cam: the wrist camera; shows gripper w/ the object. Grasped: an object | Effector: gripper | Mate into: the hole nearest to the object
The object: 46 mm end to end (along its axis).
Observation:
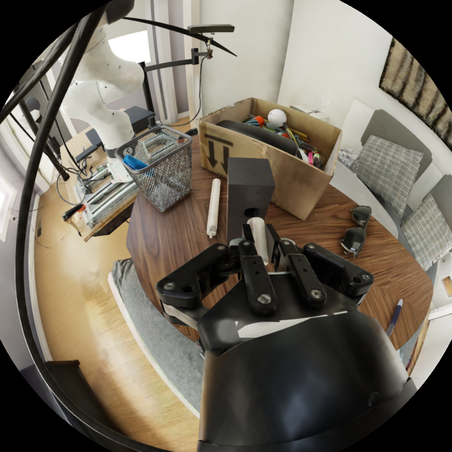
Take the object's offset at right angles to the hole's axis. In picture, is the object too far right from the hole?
Yes

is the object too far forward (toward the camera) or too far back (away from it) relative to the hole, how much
too far forward, 4 mm

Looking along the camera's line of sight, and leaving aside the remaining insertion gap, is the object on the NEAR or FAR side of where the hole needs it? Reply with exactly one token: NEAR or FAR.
NEAR
